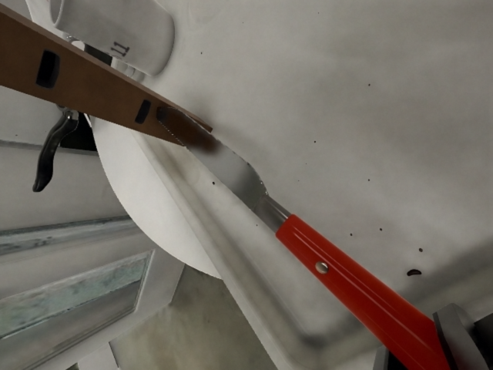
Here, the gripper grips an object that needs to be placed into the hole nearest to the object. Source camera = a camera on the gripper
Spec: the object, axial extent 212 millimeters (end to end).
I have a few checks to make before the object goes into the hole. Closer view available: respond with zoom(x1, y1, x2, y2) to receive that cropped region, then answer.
zoom(100, 60, 200, 160)
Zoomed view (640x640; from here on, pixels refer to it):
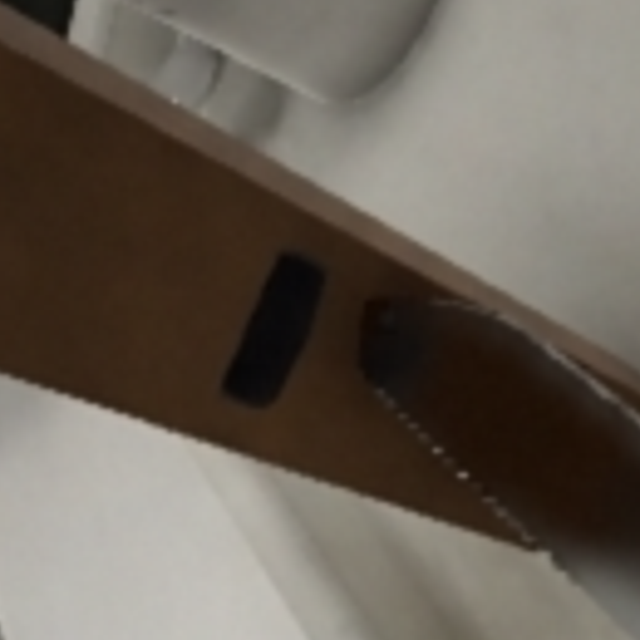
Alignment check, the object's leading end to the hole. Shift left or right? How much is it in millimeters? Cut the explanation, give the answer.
10 mm left
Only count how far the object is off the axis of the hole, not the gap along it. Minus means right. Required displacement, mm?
10 mm
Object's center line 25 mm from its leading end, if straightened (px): (466, 405)
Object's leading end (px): (366, 310)
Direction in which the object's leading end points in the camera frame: [-0.69, -0.59, 0.42]
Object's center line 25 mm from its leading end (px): (472, 402)
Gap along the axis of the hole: 1 mm
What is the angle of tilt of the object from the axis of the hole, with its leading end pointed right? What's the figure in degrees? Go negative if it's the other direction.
-2
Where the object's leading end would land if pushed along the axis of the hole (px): (362, 307)
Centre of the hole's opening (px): (277, 333)
